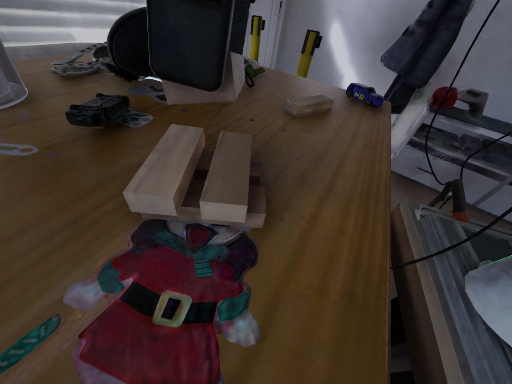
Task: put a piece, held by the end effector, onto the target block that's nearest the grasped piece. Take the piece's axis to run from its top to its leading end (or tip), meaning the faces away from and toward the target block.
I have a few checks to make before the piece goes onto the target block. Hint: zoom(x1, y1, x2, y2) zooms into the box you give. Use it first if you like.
zoom(50, 20, 330, 300)
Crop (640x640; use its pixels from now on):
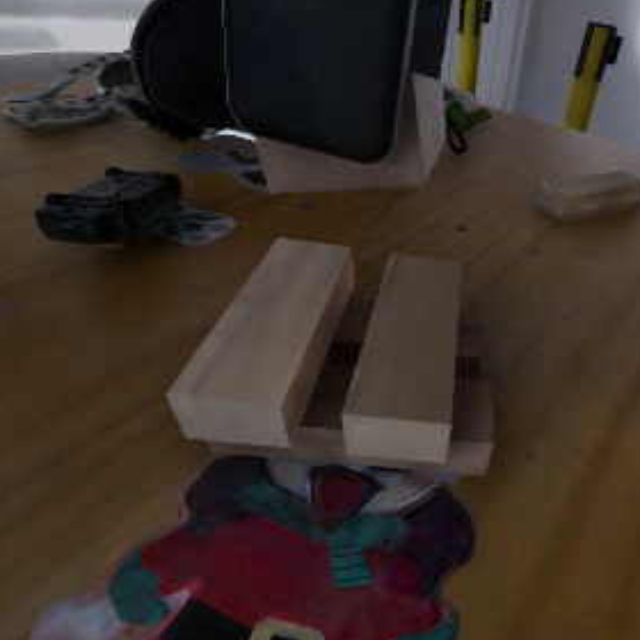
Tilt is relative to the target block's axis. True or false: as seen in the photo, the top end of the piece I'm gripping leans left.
True
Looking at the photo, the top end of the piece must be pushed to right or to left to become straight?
right
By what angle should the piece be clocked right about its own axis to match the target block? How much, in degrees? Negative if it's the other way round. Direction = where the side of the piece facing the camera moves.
0
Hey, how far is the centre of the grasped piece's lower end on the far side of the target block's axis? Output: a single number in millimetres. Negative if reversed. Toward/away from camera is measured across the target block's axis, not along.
5
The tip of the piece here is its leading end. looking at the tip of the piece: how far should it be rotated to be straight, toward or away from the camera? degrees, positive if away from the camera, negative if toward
+12°
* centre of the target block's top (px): (414, 321)
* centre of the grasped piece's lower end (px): (384, 159)
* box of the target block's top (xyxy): [339, 251, 462, 426]
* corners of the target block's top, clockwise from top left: (389, 251), (462, 261), (453, 426), (339, 415)
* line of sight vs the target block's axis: 54°
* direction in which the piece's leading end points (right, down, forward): [0.05, 0.83, 0.56]
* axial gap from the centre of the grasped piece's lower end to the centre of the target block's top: 40 mm
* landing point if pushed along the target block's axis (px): (385, 308)
